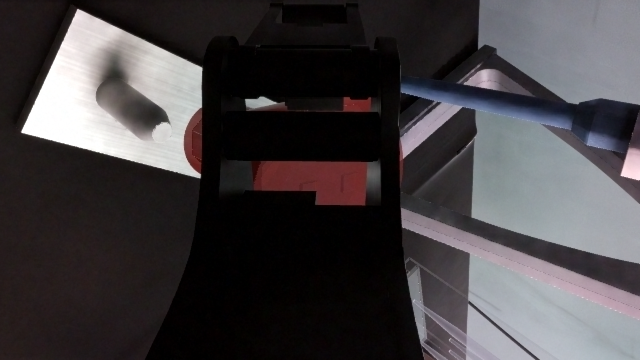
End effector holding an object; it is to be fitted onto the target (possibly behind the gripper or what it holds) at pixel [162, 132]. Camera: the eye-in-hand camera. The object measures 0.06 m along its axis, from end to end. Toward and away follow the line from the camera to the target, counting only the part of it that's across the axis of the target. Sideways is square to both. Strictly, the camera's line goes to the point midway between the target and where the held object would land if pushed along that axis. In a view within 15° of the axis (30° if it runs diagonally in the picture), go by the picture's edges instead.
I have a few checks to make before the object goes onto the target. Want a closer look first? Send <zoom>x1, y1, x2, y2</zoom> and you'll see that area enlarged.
<zoom>110, 40, 260, 190</zoom>
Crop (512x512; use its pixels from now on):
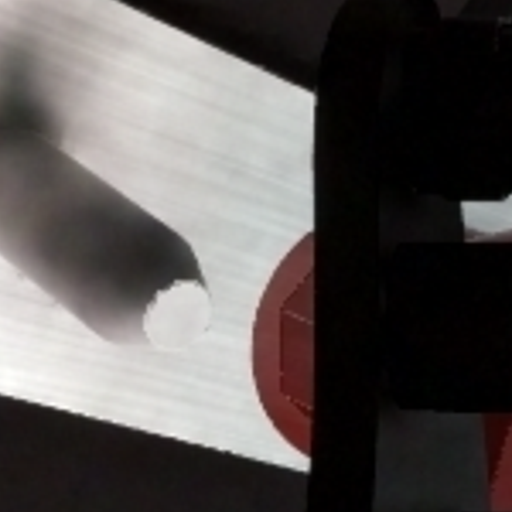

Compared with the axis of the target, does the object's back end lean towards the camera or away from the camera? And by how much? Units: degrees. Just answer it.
12.8 deg towards

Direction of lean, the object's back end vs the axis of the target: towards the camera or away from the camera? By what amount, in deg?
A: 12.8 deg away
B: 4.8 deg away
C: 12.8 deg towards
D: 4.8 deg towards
C

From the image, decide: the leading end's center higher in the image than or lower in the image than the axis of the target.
higher

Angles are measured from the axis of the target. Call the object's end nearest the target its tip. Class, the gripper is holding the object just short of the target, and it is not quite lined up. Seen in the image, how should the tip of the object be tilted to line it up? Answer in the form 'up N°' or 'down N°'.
up 5.9°

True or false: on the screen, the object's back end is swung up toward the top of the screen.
True

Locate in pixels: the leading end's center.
x=373, y=338

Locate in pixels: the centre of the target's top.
x=180, y=316

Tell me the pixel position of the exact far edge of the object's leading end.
x=464, y=404

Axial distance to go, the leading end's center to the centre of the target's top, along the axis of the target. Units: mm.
24.9 mm

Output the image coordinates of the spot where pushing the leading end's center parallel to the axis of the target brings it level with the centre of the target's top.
x=236, y=242
